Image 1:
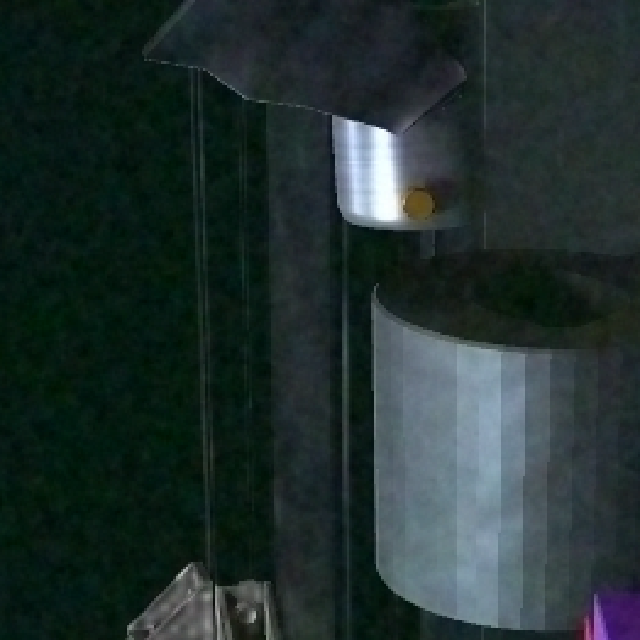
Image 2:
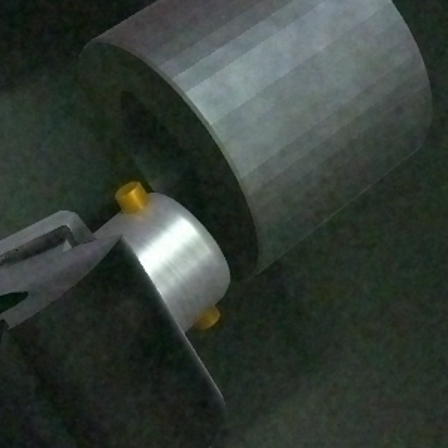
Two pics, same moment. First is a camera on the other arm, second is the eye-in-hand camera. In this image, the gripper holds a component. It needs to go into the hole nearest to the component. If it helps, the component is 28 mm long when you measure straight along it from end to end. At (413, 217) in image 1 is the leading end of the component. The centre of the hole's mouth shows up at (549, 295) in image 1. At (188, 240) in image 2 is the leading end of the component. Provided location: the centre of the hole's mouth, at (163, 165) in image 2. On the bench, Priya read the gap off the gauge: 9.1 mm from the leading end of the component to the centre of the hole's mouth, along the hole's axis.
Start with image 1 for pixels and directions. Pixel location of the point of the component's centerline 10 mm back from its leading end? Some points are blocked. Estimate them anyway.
(409, 141)
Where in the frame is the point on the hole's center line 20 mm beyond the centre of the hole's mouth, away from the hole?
(552, 148)
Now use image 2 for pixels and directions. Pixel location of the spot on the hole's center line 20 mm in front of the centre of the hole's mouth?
(63, 233)
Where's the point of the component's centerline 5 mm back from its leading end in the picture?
(163, 261)
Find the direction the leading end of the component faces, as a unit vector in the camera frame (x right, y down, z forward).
[0.68, -0.57, 0.46]
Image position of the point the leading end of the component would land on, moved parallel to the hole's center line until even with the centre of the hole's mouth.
(233, 206)
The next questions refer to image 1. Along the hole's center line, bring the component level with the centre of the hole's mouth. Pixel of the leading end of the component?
(413, 283)
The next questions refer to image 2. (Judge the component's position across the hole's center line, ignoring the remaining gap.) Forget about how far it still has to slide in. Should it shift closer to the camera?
No
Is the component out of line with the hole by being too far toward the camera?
Yes
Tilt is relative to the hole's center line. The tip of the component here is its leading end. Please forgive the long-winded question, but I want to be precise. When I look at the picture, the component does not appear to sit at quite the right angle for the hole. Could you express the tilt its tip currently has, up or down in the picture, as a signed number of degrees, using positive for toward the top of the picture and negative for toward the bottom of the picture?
+5°
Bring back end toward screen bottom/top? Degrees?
Toward screen top, 5°
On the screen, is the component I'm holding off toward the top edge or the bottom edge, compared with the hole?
bottom
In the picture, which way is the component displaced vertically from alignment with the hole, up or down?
Down
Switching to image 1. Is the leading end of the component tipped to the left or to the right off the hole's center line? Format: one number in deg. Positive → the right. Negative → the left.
3
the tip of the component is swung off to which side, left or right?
right
